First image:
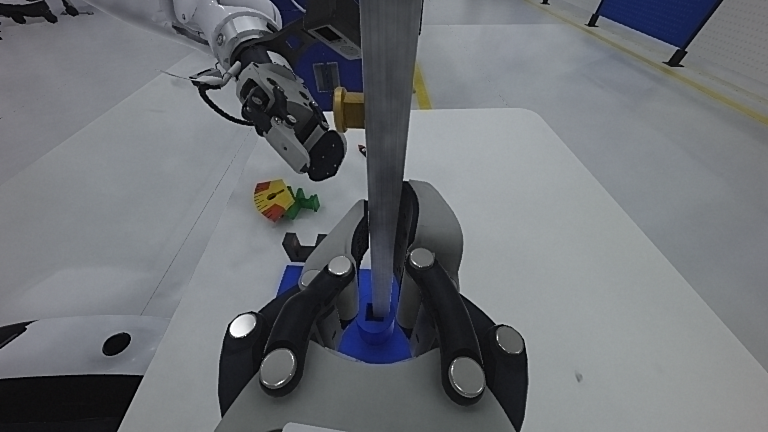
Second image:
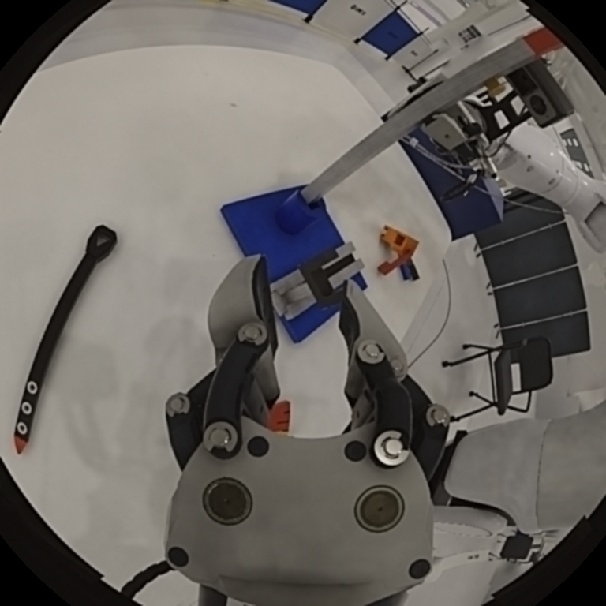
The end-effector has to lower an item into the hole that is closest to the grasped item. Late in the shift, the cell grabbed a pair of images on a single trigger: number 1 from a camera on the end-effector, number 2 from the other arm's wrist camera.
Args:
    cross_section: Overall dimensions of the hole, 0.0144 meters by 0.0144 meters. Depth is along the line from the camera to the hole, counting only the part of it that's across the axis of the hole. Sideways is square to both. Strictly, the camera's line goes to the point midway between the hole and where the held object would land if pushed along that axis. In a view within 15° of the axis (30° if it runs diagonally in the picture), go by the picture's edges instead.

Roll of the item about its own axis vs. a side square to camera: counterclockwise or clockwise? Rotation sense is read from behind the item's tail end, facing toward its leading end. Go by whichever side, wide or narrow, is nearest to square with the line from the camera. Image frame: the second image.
clockwise

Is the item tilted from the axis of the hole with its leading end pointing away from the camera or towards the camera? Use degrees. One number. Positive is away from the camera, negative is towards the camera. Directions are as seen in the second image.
-1.9

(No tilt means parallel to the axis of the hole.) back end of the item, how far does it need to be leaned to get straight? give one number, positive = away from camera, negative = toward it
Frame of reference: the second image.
-1.9°

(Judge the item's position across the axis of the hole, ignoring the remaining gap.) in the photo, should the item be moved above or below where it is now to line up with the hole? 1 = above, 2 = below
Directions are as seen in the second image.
2

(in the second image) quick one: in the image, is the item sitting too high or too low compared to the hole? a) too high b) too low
a

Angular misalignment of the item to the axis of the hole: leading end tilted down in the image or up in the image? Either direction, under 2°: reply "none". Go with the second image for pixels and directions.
none
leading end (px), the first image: (381, 309)
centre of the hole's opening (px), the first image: (374, 312)
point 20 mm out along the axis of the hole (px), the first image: (374, 303)
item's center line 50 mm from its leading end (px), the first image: (382, 286)
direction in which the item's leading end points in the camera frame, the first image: [-0.02, 0.63, 0.78]
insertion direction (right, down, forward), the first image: [0.00, 0.65, 0.76]
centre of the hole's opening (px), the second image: (312, 201)
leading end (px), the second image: (308, 197)
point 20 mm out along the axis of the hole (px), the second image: (325, 191)
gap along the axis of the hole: 1 mm
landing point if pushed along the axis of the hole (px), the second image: (307, 197)
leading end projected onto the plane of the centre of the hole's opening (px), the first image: (381, 309)
